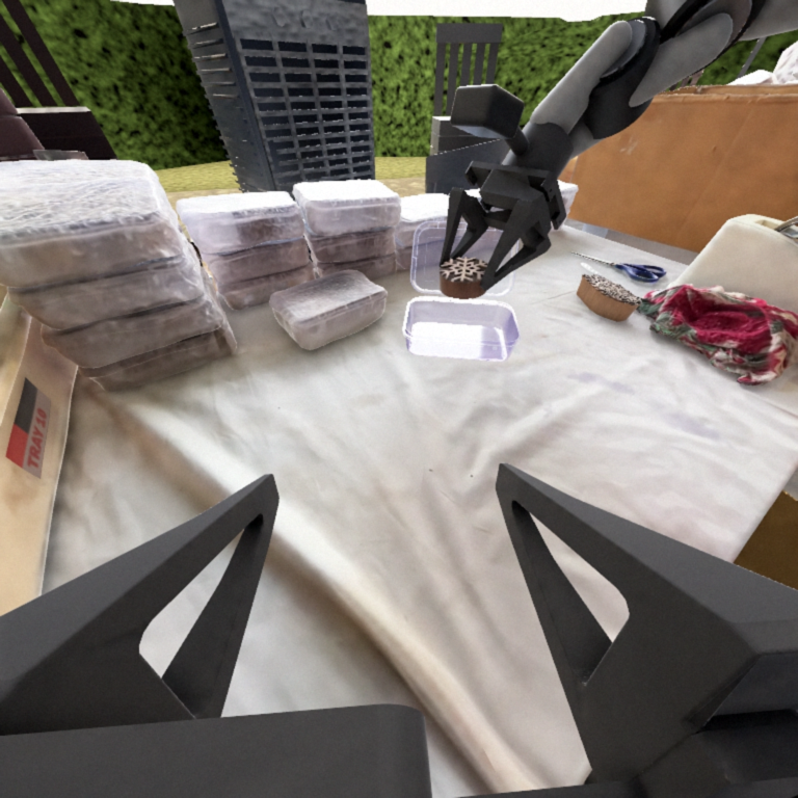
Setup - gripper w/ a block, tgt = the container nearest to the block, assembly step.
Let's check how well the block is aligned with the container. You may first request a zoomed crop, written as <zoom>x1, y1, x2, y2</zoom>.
<zoom>330, 180, 570, 420</zoom>
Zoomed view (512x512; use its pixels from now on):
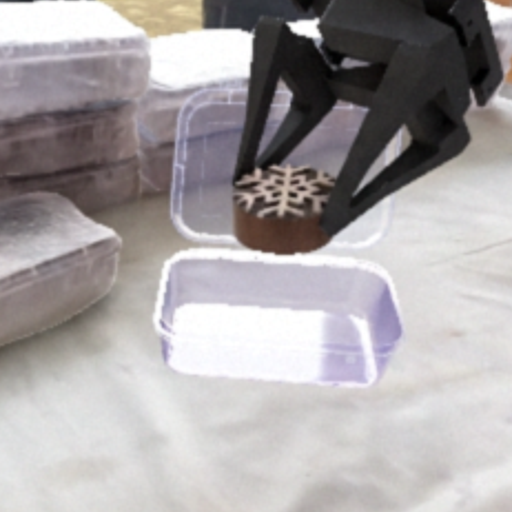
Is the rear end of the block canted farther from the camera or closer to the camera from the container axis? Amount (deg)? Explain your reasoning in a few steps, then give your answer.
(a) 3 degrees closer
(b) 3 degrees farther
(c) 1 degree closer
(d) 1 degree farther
If it were straight, the block would be seen about 64° from end-on
It's seen about 61° from end-on
Its rear end leans 64 - 61 = 3° closer to the camera, so its lower end points farther from the camera
Answer: a
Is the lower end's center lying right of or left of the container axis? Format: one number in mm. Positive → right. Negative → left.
-4.3
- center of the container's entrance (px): [278, 293]
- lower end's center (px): [282, 230]
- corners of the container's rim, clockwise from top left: [172, 248], [383, 262], [407, 347], [157, 329]
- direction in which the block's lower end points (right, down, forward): [0.14, 0.64, 0.76]
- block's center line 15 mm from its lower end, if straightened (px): [287, 203]
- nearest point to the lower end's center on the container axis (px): [286, 248]
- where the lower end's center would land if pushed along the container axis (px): [274, 274]
